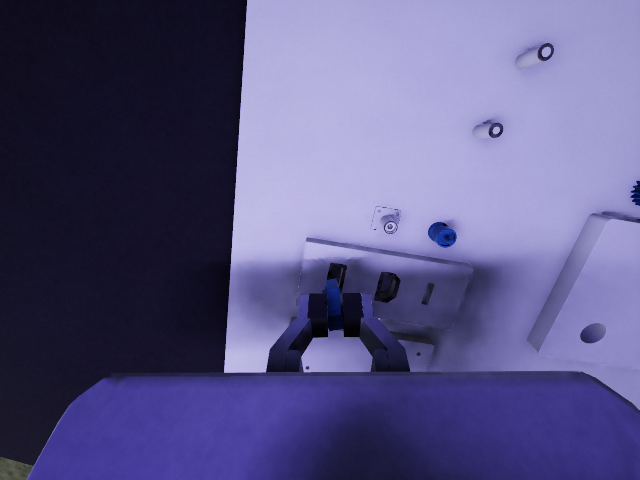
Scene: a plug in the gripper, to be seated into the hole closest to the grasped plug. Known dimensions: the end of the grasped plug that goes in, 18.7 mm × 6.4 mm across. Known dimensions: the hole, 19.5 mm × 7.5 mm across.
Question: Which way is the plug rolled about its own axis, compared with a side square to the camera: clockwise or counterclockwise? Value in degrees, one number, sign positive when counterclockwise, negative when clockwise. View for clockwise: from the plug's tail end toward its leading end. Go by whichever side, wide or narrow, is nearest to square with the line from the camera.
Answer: 13

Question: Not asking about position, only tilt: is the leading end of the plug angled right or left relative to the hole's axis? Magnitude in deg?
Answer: 1° right

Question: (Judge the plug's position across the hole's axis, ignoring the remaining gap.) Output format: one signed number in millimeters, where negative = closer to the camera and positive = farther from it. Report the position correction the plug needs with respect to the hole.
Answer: 4.1

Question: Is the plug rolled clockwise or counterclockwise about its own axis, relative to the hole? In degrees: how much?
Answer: 24° counterclockwise

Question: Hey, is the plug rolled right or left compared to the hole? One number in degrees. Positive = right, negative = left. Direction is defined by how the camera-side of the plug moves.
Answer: -24

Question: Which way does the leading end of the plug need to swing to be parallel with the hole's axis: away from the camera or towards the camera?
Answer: away

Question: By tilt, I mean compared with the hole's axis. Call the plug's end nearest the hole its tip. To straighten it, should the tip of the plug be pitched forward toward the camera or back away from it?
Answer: The tip should be pitched back away from the camera.

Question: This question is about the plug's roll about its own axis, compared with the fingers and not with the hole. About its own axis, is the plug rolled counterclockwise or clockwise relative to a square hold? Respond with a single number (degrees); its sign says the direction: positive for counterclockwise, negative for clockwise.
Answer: 13

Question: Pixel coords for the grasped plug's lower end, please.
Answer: (334, 291)

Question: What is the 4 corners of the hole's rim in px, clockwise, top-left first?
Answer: (332, 265), (343, 267), (338, 292), (327, 290)

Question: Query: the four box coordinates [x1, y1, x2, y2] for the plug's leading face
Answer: [325, 278, 343, 304]

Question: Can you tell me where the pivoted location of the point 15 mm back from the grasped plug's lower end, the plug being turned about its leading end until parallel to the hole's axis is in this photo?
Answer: (335, 305)

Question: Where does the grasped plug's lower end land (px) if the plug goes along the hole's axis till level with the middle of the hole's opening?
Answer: (333, 274)
